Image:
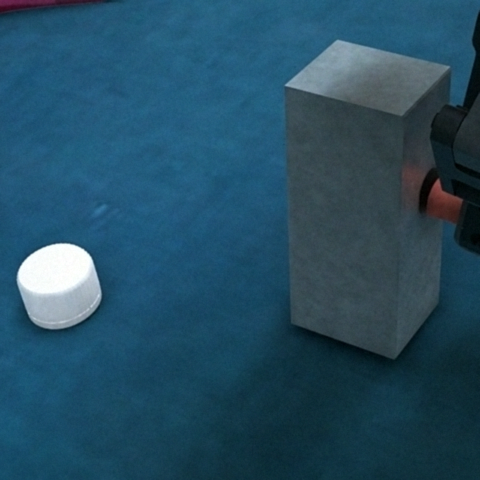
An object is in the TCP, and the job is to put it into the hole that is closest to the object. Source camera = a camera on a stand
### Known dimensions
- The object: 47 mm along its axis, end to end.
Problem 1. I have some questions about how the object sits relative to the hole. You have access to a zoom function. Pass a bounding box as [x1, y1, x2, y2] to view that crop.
[380, 150, 480, 250]
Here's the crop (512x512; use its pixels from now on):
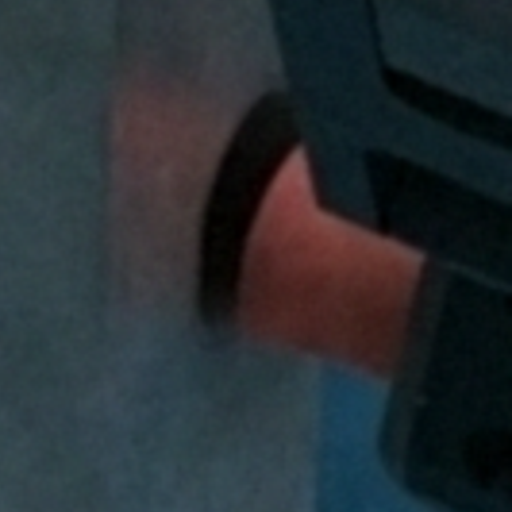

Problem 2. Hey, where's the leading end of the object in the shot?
(285, 238)

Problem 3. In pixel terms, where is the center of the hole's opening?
(252, 207)

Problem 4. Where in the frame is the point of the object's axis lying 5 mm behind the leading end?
(347, 260)

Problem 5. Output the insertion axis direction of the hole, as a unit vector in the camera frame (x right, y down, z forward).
[-0.85, -0.28, 0.45]

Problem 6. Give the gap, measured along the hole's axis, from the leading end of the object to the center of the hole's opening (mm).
2.6 mm

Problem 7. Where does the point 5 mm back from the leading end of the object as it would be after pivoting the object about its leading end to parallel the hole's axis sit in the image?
(348, 256)

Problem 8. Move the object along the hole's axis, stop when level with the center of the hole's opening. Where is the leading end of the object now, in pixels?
(252, 229)
